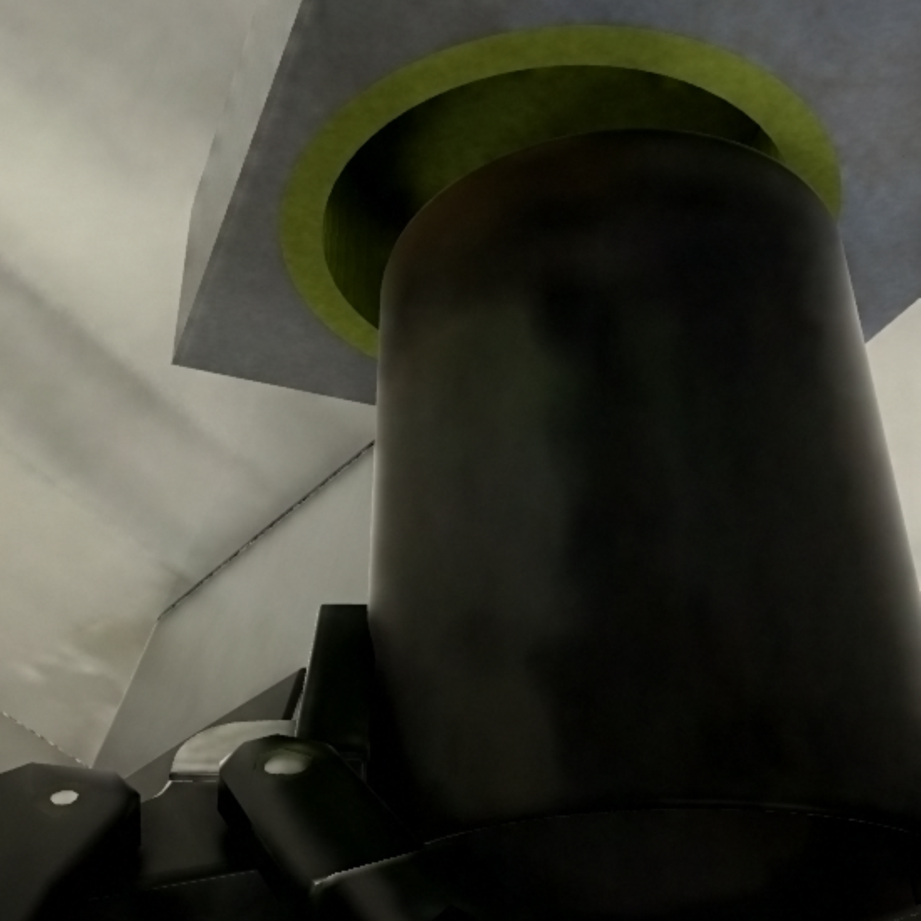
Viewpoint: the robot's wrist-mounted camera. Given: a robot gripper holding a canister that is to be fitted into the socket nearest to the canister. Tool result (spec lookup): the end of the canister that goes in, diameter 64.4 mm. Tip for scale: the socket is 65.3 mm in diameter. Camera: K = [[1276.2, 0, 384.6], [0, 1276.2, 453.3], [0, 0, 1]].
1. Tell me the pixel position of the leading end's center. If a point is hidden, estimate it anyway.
(604, 285)

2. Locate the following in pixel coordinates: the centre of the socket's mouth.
(553, 243)

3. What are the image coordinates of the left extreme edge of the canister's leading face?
(384, 305)

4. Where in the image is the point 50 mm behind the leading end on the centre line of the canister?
(633, 608)

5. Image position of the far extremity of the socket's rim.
(565, 372)

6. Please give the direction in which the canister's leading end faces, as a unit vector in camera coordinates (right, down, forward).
[0.02, -0.85, 0.52]

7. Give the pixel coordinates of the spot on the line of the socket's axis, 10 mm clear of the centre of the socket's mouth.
(556, 301)

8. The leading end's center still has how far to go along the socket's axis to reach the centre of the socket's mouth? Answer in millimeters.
3.4 mm

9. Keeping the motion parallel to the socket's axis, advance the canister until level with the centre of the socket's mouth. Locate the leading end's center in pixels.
(603, 266)

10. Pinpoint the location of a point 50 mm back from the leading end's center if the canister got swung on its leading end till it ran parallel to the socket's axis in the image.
(630, 612)

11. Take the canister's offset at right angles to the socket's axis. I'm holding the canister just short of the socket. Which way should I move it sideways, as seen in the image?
Left.

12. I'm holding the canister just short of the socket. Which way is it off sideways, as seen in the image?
Right.

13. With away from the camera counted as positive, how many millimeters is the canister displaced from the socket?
6.0 mm

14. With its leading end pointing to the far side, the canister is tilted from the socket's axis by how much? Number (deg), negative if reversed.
+1.4
